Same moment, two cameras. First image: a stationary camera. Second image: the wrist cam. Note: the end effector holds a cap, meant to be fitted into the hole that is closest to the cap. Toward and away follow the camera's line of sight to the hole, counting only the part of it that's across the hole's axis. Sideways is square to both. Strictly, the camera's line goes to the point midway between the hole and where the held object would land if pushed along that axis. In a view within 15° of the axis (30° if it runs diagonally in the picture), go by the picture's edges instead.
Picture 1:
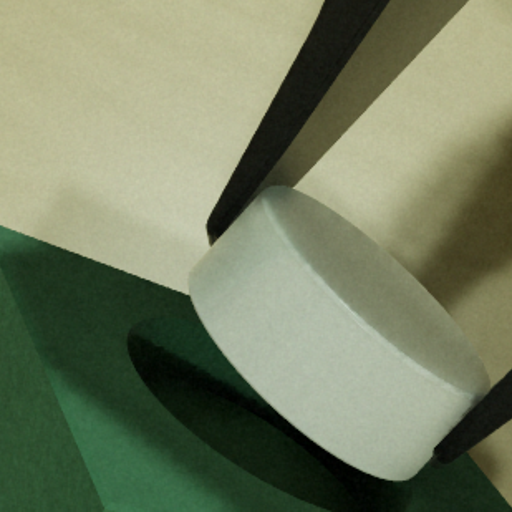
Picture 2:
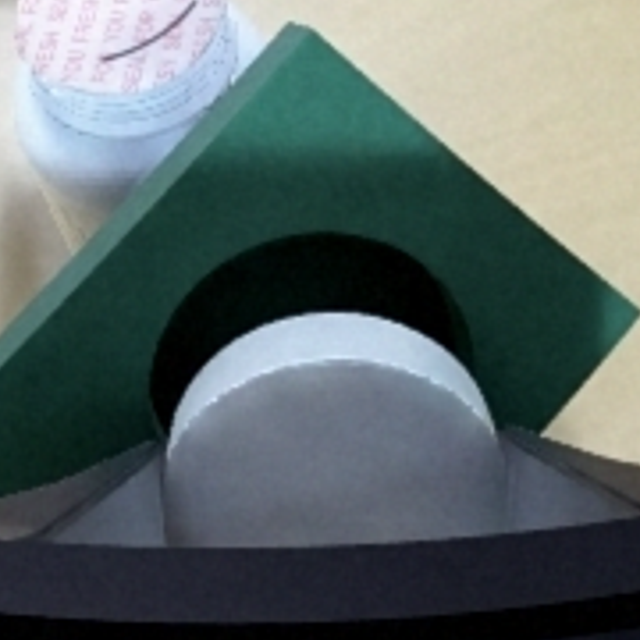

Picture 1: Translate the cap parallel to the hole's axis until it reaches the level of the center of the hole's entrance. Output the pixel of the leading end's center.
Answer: x=287, y=396
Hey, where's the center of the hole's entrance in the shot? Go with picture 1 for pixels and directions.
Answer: x=272, y=412
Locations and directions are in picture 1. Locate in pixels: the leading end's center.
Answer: x=304, y=369
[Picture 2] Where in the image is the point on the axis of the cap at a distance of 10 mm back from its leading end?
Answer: x=334, y=488
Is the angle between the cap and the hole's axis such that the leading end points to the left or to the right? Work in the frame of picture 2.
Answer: right
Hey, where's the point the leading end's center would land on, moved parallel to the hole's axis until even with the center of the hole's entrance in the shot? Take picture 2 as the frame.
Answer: x=324, y=442
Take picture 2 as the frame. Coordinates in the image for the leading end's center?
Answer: x=331, y=456
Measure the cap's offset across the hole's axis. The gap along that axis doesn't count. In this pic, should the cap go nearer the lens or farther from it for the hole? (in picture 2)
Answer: Nearer
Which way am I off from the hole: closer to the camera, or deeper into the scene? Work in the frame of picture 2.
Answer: Deeper into the scene.
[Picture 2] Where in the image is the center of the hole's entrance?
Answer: x=316, y=386
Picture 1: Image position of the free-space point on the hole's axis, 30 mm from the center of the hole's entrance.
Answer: x=384, y=235
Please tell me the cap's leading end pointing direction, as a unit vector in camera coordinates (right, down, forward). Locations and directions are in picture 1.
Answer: [-0.66, 0.73, 0.18]
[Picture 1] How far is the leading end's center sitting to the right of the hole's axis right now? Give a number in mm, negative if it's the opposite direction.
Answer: 0.5
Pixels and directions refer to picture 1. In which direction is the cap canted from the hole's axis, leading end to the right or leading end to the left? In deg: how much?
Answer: 10 deg left
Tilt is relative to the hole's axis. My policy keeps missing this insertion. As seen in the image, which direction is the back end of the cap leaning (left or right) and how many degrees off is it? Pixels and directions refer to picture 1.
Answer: Right, 10 degrees
